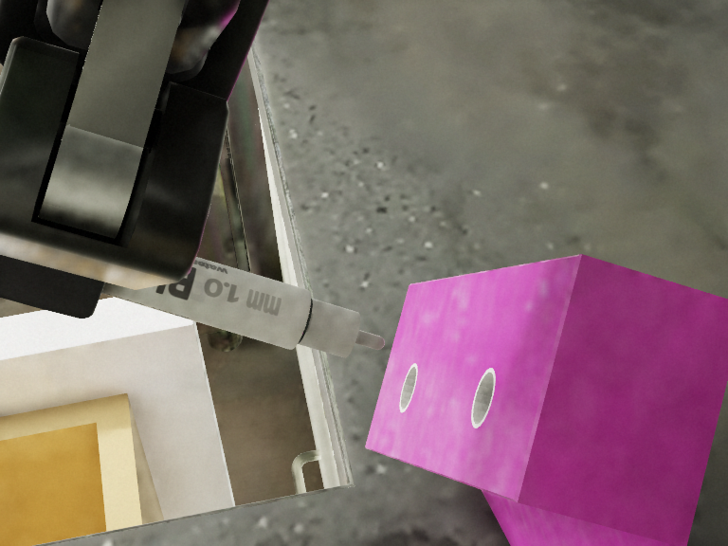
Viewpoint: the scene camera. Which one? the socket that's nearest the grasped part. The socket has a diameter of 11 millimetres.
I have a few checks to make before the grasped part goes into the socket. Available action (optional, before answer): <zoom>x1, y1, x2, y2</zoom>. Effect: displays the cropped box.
<zoom>210, 146, 610, 546</zoom>
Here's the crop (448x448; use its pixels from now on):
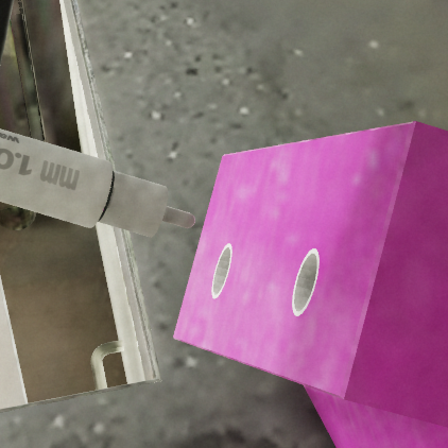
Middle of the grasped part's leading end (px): (194, 222)
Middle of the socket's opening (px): (305, 282)
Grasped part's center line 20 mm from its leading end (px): (87, 190)
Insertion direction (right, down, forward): [0.94, 0.28, 0.18]
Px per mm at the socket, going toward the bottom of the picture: 5.5
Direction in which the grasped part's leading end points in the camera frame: [0.92, 0.29, 0.26]
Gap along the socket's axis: 24.8 mm
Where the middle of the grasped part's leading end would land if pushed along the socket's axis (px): (325, 260)
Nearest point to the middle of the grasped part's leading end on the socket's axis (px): (178, 246)
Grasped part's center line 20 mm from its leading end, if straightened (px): (86, 191)

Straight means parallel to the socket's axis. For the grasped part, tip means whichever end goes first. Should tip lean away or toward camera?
toward

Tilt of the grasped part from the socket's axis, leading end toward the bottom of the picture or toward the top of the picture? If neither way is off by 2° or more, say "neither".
neither

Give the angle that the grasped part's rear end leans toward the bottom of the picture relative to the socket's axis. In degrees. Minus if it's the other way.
-1

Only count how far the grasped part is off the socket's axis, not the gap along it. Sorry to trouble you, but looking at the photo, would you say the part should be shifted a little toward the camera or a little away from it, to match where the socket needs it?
away
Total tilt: 4°
